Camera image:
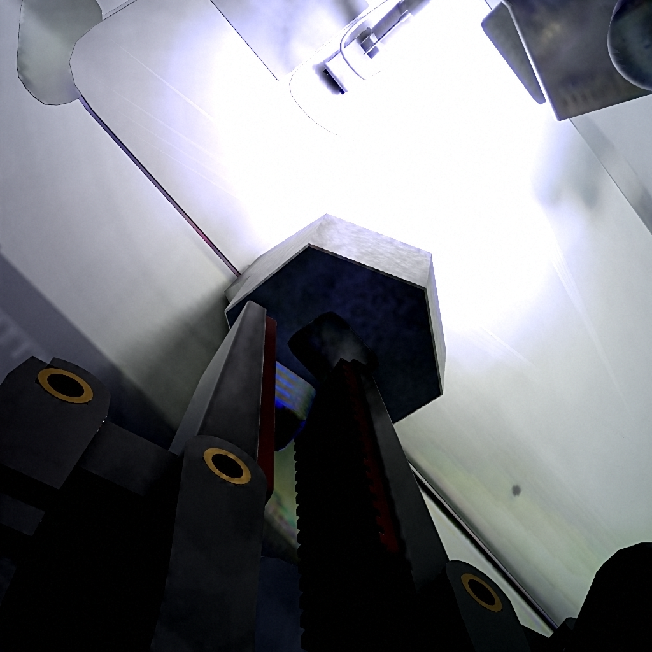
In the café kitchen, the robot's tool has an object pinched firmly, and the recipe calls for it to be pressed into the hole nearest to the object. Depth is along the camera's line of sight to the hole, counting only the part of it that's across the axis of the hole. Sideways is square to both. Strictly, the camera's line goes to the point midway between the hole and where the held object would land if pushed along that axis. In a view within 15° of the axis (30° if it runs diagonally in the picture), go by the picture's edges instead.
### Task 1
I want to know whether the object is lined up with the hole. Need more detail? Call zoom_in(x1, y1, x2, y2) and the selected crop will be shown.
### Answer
zoom_in(130, 230, 430, 530)
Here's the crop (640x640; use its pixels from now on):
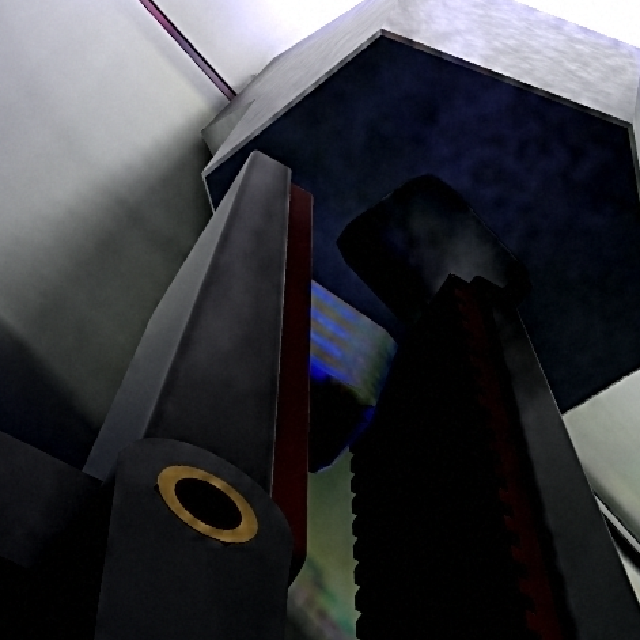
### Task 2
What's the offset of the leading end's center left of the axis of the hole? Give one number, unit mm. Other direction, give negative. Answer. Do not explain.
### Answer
9.6
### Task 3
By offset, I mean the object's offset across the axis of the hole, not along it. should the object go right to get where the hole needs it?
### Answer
yes
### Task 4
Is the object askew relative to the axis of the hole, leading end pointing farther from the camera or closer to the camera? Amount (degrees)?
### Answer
1 deg closer
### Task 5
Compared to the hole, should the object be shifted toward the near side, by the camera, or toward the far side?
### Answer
Toward the near side, 3.7 mm.
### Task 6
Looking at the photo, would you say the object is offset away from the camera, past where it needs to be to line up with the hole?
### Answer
Yes
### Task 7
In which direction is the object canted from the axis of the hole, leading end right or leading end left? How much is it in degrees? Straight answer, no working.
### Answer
0 deg
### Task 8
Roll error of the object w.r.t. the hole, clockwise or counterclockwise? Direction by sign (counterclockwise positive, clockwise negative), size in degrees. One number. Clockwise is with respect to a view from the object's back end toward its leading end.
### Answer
14
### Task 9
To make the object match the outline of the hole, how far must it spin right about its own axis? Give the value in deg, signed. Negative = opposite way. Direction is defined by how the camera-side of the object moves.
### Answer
14
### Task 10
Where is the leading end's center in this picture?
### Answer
(315, 335)
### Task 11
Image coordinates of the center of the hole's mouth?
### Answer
(433, 264)
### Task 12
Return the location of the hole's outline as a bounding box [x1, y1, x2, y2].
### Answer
[325, 163, 543, 359]
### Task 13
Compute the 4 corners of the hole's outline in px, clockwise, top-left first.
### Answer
(325, 240), (430, 163), (543, 288), (436, 359)
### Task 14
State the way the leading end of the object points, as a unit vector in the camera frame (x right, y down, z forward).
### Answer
[0.20, -0.46, 0.86]
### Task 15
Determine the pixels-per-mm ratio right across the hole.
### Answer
8.2
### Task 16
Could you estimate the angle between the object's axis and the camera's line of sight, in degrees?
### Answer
36
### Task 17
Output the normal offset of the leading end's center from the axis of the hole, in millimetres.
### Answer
10.2
